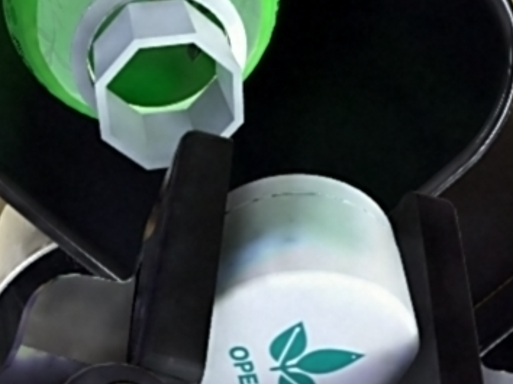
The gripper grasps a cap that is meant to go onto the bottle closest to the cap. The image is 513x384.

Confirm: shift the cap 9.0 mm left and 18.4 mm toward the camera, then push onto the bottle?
Not yet. Tilt the cap's tail end 11° right and 4° away from the camera, pivoting on its leading end. Then make that move, and guide it straight on.
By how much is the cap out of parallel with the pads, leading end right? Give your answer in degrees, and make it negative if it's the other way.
0
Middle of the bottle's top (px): [171, 104]
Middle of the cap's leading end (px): [291, 259]
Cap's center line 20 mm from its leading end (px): [299, 361]
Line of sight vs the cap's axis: 39°
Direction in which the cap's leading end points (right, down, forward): [0.03, -0.34, 0.94]
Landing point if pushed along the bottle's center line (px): [256, 177]
